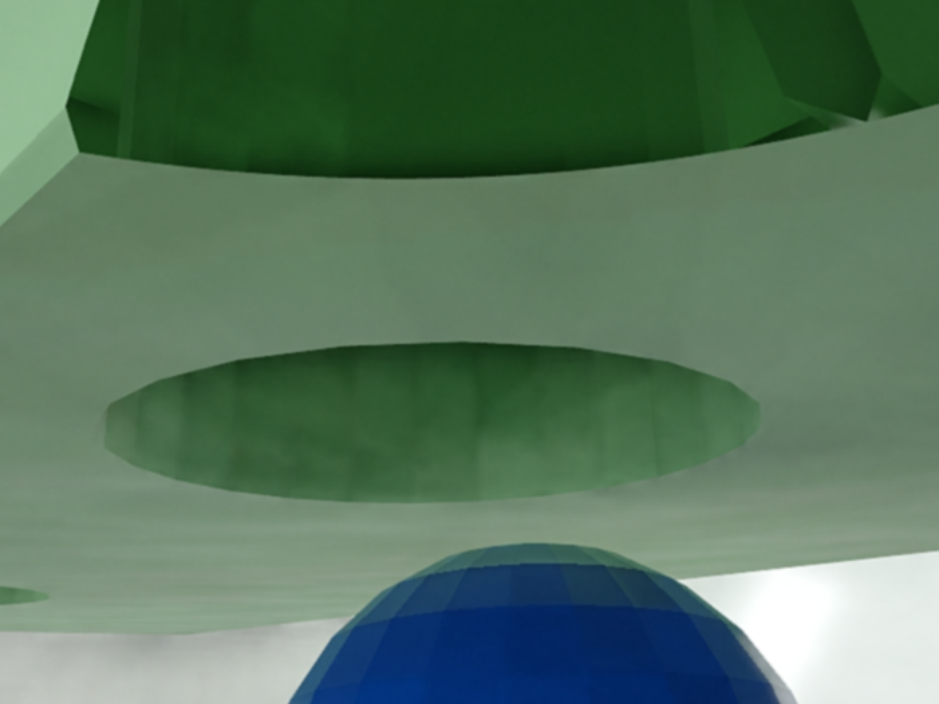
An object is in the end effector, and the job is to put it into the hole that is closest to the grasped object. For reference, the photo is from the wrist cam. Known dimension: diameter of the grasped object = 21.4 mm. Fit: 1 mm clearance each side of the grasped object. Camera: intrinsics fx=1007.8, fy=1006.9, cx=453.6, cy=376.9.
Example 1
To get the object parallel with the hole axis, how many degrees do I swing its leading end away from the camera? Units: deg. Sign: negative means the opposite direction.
-7
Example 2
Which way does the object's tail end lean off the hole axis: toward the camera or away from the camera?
Toward
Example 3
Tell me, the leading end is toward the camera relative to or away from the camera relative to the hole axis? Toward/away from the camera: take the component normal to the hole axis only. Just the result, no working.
Away
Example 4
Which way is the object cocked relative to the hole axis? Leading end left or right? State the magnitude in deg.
1 deg right
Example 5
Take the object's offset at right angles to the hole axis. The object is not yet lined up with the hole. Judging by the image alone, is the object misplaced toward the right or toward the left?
Toward the right
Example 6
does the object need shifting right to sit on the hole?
no
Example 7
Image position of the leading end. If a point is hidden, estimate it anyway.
[530, 552]
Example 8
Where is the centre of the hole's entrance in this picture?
[432, 446]
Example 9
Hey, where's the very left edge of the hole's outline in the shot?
[115, 456]
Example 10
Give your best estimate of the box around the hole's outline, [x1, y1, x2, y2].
[94, 341, 761, 503]
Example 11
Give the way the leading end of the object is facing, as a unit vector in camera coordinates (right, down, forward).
[-0.01, -0.91, 0.41]
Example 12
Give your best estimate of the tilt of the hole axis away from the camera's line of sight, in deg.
77
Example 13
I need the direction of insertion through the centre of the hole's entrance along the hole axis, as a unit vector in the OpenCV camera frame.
[-0.02, -0.96, 0.30]
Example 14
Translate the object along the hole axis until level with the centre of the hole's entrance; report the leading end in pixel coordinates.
[526, 475]
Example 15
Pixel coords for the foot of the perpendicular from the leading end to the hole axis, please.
[433, 534]
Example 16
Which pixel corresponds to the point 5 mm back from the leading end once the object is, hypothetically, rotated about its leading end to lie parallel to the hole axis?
[536, 678]
